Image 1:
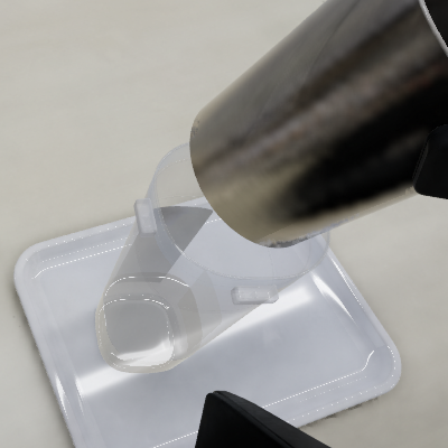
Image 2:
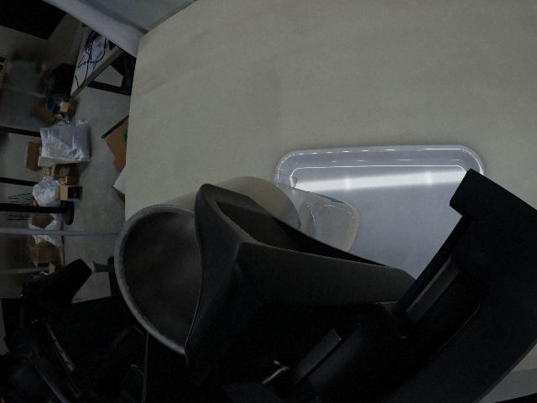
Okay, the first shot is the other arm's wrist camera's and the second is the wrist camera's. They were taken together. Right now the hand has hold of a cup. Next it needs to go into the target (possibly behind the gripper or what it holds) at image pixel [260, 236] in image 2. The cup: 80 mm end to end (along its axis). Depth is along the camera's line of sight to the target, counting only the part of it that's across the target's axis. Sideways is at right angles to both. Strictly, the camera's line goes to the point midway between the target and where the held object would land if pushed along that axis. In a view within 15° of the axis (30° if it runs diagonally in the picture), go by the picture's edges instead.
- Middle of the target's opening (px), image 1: (239, 205)
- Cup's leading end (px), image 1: (257, 169)
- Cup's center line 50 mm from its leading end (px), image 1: (383, 93)
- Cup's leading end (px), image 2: (247, 231)
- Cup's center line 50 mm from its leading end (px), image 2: (212, 263)
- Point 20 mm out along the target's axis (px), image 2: (244, 238)
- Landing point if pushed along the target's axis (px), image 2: (262, 229)
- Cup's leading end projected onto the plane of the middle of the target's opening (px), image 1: (236, 196)

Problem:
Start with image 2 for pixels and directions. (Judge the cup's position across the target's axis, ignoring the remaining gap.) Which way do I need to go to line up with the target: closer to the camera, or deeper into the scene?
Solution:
Deeper into the scene.

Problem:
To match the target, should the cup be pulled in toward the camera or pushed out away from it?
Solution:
Pushed out

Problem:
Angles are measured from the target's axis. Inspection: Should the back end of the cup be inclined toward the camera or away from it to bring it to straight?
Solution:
The back end should be inclined 12° away from the camera.

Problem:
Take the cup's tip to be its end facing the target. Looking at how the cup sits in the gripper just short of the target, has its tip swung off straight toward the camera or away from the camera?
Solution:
Its tip has swung 12° away from the camera.

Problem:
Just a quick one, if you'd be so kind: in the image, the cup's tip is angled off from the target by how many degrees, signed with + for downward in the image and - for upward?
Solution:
-16°
